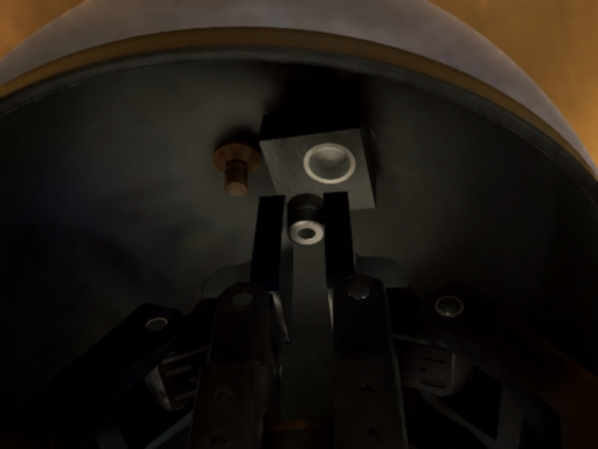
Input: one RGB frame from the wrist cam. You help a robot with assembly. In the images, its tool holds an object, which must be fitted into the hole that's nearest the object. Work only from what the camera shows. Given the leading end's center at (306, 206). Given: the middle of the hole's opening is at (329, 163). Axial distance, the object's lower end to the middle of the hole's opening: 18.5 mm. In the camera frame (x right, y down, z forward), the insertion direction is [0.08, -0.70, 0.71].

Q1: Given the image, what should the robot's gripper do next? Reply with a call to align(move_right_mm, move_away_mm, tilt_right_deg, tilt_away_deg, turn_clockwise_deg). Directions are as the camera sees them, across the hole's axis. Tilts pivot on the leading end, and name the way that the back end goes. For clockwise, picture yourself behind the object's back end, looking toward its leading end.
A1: align(5.5, -0.6, -5, -4, 0)
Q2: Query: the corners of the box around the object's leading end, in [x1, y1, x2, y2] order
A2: [286, 192, 326, 219]
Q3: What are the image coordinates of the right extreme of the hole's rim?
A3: (350, 165)
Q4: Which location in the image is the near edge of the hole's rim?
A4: (331, 147)
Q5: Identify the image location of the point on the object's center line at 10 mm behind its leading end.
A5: (306, 233)
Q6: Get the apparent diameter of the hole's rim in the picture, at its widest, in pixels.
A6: 42
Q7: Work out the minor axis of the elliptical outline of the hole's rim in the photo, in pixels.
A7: 32
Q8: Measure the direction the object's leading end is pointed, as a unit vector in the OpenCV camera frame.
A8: [0.00, -0.76, 0.65]
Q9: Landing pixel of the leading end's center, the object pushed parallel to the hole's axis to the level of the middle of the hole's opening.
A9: (311, 163)
